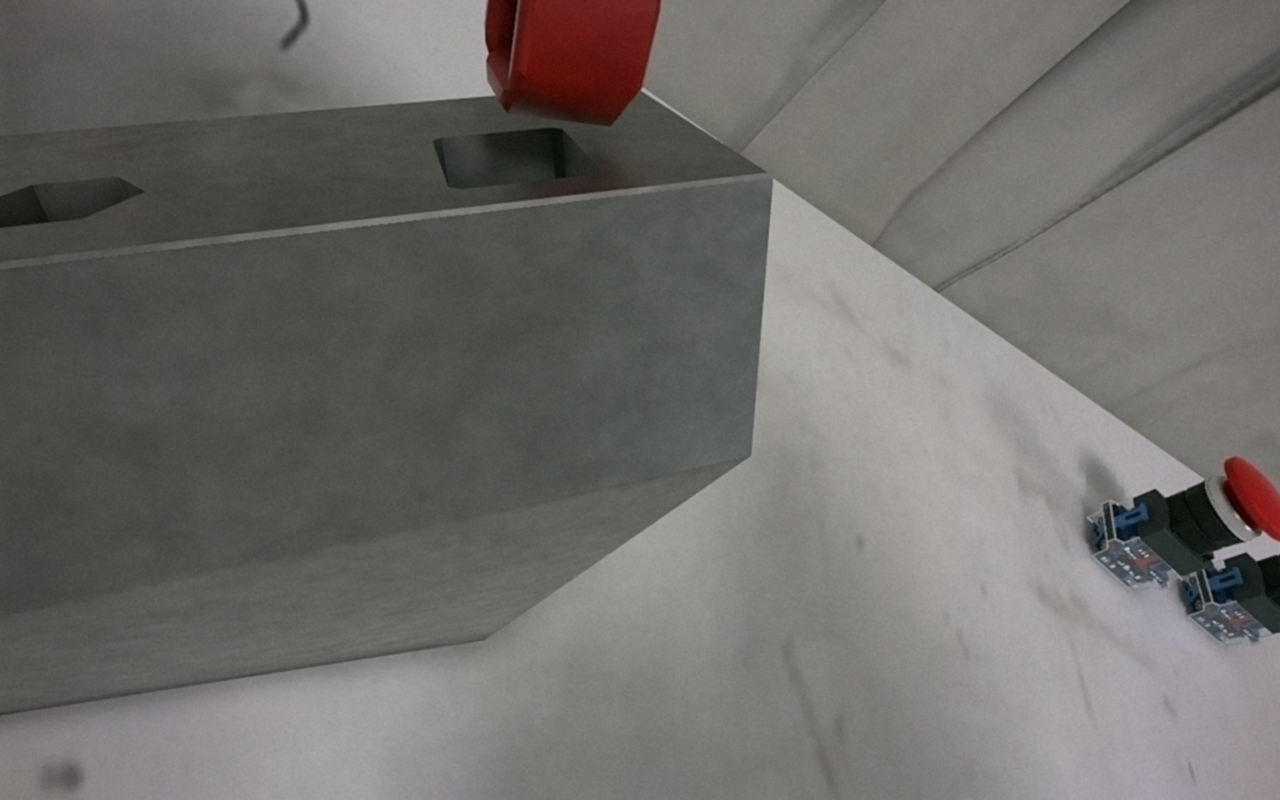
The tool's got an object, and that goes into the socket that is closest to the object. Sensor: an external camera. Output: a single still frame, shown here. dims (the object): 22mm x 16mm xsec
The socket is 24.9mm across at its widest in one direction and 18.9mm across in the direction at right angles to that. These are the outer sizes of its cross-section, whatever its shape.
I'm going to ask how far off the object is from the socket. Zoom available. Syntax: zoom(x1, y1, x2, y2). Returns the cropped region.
zoom(300, 0, 780, 480)
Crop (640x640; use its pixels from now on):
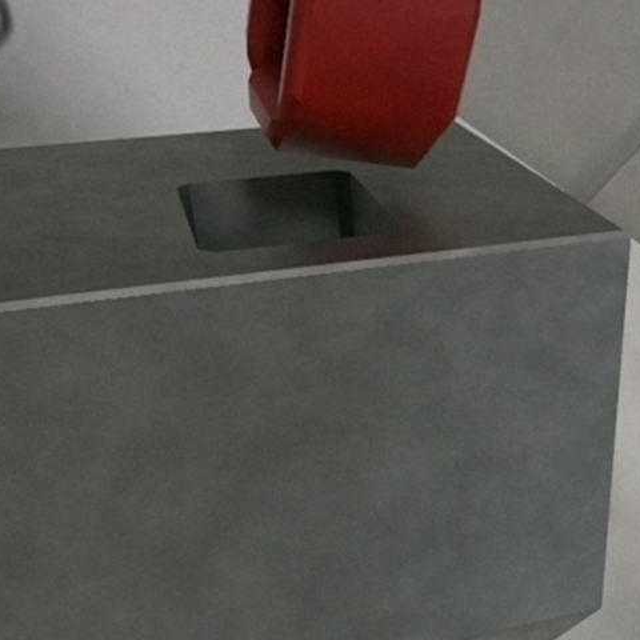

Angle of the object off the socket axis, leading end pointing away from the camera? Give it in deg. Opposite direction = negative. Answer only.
5

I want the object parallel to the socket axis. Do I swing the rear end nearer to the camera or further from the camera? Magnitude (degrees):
5 degrees further

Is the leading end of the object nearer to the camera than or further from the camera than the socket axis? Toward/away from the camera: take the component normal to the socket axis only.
further

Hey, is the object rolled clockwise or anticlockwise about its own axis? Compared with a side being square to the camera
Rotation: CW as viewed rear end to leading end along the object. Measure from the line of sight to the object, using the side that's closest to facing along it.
anticlockwise

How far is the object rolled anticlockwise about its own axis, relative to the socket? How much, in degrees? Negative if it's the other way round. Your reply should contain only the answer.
2

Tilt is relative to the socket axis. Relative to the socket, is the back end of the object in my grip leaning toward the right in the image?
Yes

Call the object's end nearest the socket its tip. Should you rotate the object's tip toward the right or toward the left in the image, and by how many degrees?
Toward the right, 14°

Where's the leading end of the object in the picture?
[335, 144]

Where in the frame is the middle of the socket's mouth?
[282, 206]

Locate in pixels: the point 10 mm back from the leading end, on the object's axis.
[353, 36]

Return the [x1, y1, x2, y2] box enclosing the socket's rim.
[175, 168, 406, 254]

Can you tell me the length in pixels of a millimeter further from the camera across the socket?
2.7

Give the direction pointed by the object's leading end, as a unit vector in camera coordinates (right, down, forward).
[-0.23, 0.79, 0.57]

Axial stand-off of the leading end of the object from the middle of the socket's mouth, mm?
5 mm

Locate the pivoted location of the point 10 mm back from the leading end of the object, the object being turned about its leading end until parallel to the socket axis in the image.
[327, 32]

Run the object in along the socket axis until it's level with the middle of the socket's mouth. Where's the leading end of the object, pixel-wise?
[340, 200]
